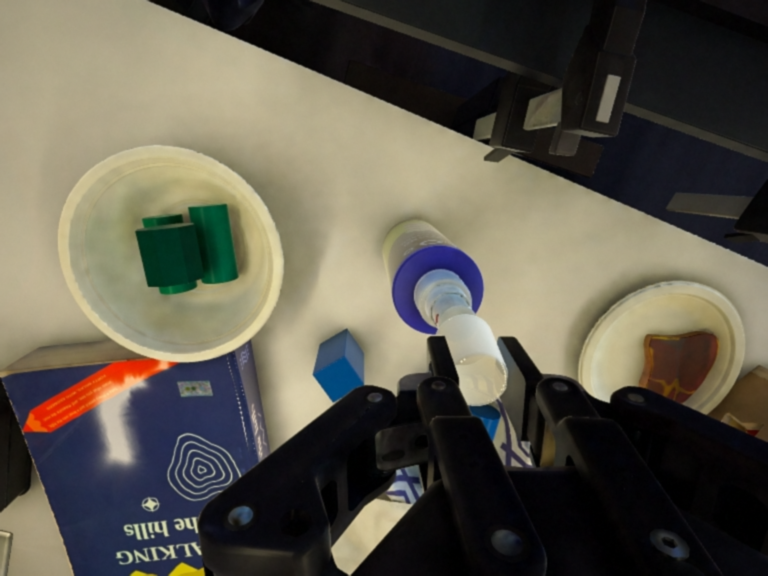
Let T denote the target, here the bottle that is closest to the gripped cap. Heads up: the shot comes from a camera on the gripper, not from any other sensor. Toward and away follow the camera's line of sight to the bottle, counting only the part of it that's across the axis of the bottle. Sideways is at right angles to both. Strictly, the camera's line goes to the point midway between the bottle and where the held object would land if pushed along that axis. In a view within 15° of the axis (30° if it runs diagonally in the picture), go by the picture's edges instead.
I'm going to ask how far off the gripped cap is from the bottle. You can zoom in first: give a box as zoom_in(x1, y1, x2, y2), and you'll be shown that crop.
zoom_in(410, 280, 530, 400)
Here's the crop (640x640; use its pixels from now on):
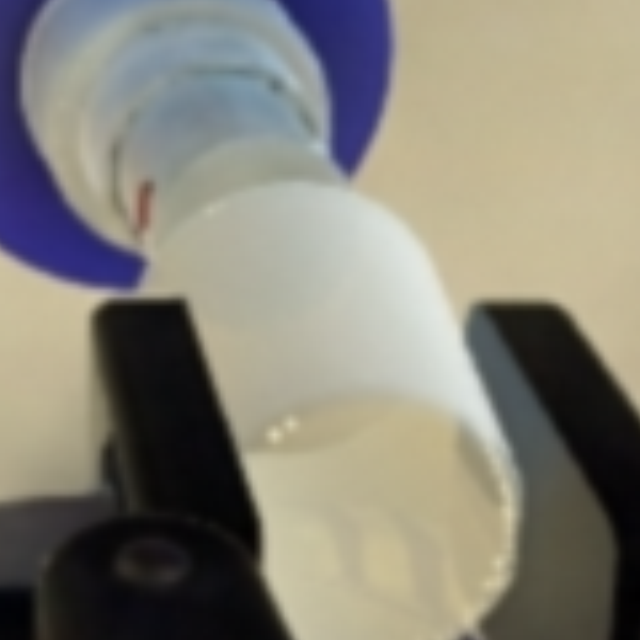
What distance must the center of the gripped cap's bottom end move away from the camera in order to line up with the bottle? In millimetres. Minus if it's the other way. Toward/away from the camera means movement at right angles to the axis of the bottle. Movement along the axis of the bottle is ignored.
-4
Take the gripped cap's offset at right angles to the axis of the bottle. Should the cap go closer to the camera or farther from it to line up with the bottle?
Closer
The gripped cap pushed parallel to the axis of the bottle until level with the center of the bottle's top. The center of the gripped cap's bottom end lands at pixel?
x=263, y=285
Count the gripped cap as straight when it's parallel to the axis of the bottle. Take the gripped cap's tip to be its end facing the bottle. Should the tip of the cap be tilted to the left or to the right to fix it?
The tip should be tilted to the left.
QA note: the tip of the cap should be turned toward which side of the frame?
Left
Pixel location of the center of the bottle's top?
x=257, y=235
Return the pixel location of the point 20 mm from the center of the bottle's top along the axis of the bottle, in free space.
x=313, y=330
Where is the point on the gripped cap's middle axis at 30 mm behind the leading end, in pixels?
x=360, y=526
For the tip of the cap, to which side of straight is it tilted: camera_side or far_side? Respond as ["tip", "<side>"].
["tip", "camera_side"]
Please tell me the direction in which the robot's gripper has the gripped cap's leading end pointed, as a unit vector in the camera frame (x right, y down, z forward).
[0.01, -0.33, 0.94]
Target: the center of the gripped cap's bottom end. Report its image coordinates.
x=285, y=325
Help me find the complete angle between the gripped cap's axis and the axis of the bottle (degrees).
5 deg
